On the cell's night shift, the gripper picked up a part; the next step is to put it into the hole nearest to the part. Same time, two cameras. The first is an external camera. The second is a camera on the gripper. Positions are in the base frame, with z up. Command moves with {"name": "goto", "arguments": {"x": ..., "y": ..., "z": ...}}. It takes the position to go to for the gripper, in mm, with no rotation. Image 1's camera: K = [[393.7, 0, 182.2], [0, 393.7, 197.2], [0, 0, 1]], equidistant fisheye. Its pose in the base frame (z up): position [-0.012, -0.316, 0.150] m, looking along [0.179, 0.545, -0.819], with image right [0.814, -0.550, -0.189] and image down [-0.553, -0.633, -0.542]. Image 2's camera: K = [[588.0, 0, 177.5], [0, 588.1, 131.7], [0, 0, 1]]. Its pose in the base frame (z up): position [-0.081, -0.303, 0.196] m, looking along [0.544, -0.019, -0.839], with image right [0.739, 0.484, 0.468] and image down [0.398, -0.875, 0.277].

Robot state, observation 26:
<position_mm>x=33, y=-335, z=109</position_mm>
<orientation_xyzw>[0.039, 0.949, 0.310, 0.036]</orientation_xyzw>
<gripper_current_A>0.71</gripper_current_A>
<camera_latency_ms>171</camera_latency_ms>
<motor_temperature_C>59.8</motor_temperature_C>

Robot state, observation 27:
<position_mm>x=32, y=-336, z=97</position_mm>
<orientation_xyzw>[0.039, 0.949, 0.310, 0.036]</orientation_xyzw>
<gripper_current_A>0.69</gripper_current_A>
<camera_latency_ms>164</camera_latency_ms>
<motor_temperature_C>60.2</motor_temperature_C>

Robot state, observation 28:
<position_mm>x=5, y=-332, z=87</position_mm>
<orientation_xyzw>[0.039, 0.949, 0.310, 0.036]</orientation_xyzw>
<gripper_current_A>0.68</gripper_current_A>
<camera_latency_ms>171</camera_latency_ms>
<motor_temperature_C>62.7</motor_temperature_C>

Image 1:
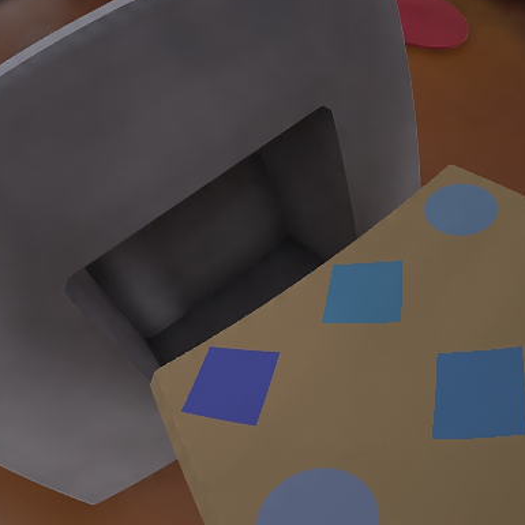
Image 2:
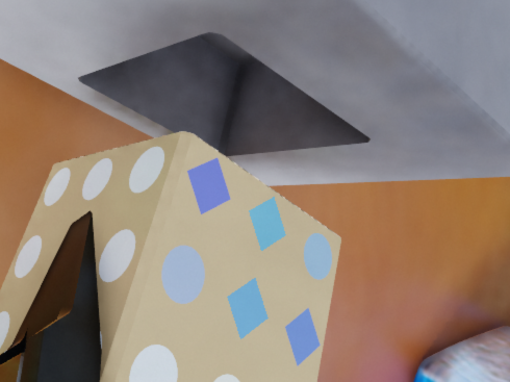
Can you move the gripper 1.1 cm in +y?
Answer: {"name": "goto", "arguments": {"x": 5, "y": -321, "z": 87}}

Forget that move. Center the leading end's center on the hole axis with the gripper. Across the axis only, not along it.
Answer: {"name": "goto", "arguments": {"x": 1, "y": -330, "z": 92}}

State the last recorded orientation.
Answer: [0.039, 0.949, 0.310, 0.036]

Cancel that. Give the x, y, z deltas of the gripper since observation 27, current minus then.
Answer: x=-27, y=4, z=-10
